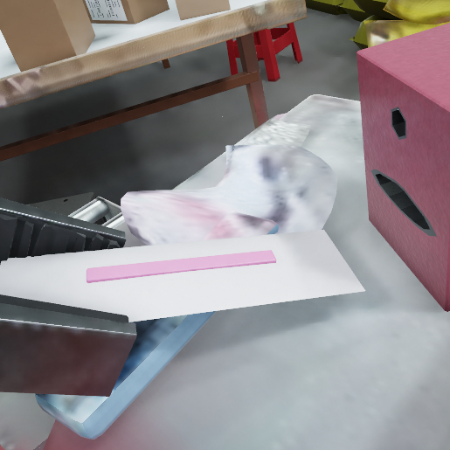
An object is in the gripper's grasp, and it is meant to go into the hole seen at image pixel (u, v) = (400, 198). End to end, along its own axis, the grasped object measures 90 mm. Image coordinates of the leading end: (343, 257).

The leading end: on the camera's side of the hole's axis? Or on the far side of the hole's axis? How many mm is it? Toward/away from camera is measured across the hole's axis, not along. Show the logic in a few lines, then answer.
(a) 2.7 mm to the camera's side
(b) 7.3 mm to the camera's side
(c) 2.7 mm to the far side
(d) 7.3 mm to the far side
Leading end at (343, 257), hole at (400, 198)
Gap along the axis ≈ 19.0 mm
Pushed straight in, it lands at (403, 236)
Its miss has a component of 9.9 px away from the camera
Scale that way ≈ 1.35 px/mm
Offset = 9.9 / 1.35 = 7.3 mm
Answer: d

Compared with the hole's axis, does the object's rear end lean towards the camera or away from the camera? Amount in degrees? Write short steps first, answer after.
If it were straight, the object would be seen about 76° from end-on
It's seen about 66° from end-on
Its rear end leans 76 - 66 = 10° towards the camera, so its leading end points away from the camera
Answer: towards, 10°

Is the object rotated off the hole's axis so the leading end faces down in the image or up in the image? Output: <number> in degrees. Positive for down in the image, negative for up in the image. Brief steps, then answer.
Leading end at (343, 257)
50 mm back along its center line: (166, 277)
If it were straight, that would be at (175, 317)
The difference has a component of 41.3 px up in the image
At about 3.76 px/mm, that's 41.3 / 3.76 = 11.0 mm
Its rear end leans asin(11.0 / 50) = 13° that way, so its leading end points down in the image
Answer: 13

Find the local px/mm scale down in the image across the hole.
3.6

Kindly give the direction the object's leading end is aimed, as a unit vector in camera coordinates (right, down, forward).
[0.95, -0.10, 0.28]
